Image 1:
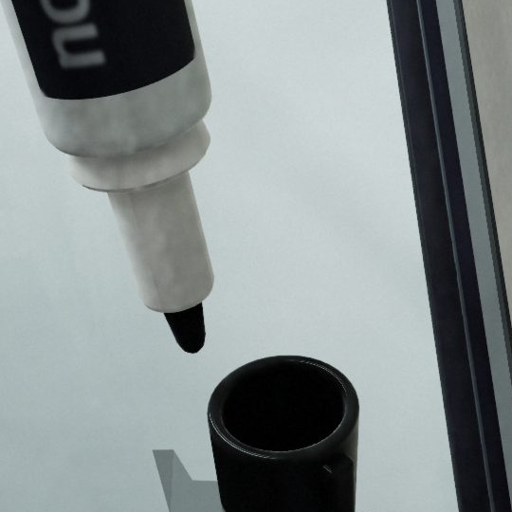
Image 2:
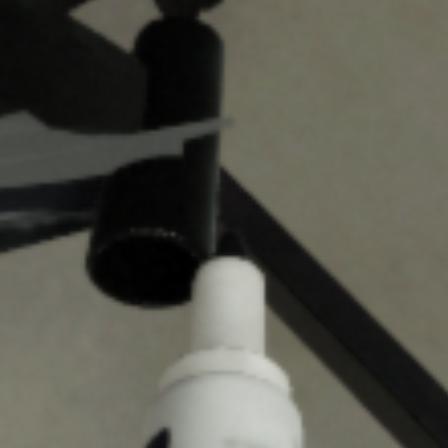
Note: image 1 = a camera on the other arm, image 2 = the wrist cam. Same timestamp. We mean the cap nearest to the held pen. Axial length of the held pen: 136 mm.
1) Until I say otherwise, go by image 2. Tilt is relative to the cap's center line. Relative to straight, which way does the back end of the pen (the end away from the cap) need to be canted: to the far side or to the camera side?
Far side

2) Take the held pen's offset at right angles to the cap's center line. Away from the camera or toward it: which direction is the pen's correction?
Away from the camera.

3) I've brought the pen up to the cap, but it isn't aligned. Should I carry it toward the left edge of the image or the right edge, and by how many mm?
The left edge, 8.4 mm

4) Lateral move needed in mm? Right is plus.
-8.4 mm
